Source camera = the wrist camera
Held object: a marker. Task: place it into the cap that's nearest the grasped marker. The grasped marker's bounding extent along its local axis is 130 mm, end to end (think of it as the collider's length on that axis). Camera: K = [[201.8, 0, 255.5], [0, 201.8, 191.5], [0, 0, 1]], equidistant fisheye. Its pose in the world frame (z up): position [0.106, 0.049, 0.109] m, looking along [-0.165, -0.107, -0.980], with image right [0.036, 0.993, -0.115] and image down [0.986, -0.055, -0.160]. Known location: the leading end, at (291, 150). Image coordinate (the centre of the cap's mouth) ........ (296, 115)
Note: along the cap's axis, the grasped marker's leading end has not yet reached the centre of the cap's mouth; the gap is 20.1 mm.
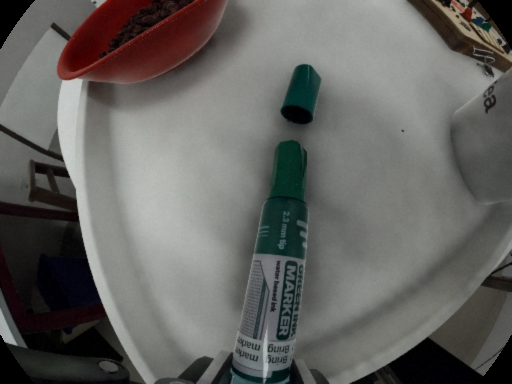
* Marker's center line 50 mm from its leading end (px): (279, 255)
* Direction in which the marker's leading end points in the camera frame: [0.16, -0.91, 0.39]
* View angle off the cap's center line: 59 degrees
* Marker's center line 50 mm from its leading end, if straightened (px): (260, 250)
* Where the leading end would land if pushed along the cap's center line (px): (301, 116)
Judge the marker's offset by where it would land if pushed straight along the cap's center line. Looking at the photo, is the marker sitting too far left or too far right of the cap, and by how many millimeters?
Too far right, 2.5 mm
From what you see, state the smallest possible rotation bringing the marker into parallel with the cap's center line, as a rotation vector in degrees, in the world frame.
[5, 14, -10]
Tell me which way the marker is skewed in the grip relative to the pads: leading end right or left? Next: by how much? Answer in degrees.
Right, 1 degree
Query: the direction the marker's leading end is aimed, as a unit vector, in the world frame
[-0.95, 0.16, -0.26]
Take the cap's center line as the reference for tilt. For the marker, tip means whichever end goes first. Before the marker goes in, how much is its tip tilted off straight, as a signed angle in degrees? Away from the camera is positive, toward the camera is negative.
+16°
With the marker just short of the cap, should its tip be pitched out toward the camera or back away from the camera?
Out toward the camera
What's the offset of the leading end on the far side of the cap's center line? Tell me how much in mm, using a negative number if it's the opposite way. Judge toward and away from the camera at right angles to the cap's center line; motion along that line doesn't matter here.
-0.1
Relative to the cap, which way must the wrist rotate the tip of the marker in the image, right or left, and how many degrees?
Right, 9 degrees
